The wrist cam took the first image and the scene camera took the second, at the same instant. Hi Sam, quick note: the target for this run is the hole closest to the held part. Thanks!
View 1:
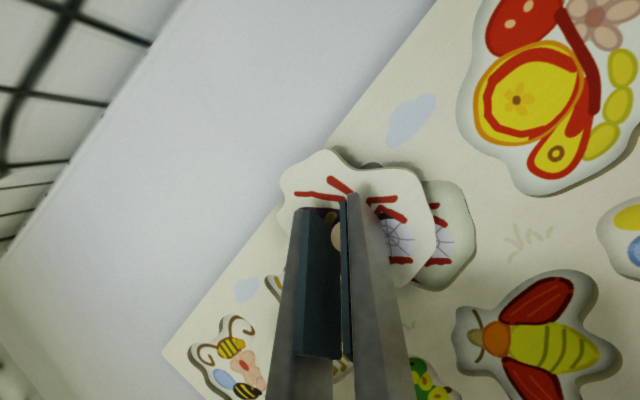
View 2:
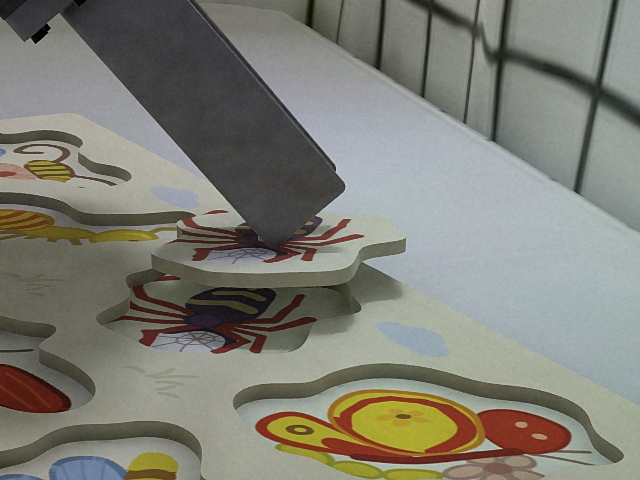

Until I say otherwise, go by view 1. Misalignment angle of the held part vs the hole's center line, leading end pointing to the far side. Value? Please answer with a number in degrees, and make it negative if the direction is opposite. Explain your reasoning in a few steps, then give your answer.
If it were straight, the held part would be seen about 24° from end-on
It's seen about 28° from end-on
Its back end leans 28 - 24 = 4° to the far side, so its leading end points to the near side
Answer: -4
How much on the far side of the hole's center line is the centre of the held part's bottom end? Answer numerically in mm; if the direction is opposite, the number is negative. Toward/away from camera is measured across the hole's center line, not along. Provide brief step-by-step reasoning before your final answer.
View 1: leading end at (347, 224), hole at (389, 234)
View 2: leading end at (273, 249), hole at (226, 302)
Let g be the gap along the axis, d the offset away from view 1's camera, and s the offset to the right in view 1
s ≈ -17.3 mm
In view 1 it looks -0.8 mm out along the axis: 0.38 g + 0.91 d + 0.18 s = -0.8
In view 2 it looks 13.1 mm out along the axis: 0.94 g + 0.21 d - 0.28 s = 13.1
Solving: g = 9.1 mm, d = -1.2 mm
Answer: -1.2
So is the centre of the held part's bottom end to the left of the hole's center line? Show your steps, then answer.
Leading end at (347, 224), hole at (389, 234)
Gap along the axis ≈ 8.9 mm
Pushed straight in, it lands at (352, 217)
Its miss has a component of 40.8 px left
Scale that way ≈ 2.36 px/mm
Offset = 40.8 / 2.36 = 17.3 mm
Answer: Yes
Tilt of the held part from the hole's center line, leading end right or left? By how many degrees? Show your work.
Leading end at (347, 224)
10 mm back along its center line: (341, 235)
If it were straight, that would be at (342, 233)
The difference has a component of 0.5 px left
At about 2.69 px/mm, that's 0.5 / 2.69 = 0.2 mm
Its back end leans asin(0.2 / 10) = 1° that way, so its leading end points right
Answer: 1° right
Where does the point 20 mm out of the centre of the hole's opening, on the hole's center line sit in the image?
(385, 255)
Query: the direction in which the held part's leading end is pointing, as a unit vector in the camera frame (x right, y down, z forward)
[0.35, -0.31, 0.89]
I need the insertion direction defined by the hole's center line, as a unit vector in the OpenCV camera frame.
[0.31, -0.25, 0.92]
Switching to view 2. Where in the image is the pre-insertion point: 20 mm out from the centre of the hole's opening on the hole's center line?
(228, 221)
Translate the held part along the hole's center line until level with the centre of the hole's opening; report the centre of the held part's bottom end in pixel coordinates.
(272, 284)
